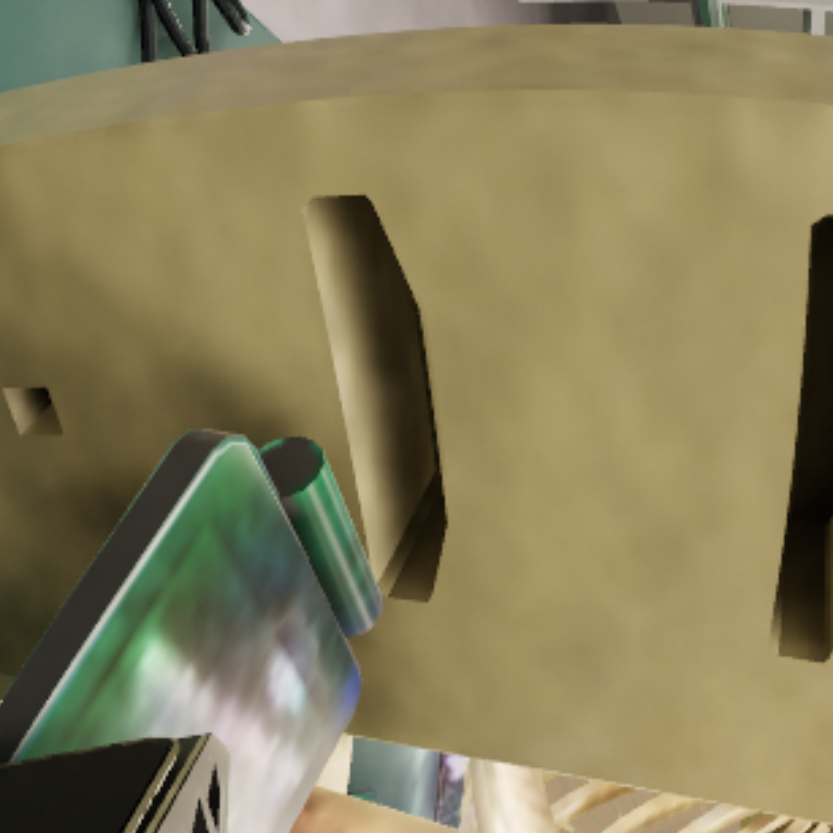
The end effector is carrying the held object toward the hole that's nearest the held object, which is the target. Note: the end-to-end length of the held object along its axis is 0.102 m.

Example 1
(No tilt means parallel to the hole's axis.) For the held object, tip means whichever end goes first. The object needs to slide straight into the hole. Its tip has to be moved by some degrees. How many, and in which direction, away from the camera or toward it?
18 degrees, away from the camera.
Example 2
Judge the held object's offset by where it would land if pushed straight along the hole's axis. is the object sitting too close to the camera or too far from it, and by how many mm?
too far from the camera, 13 mm
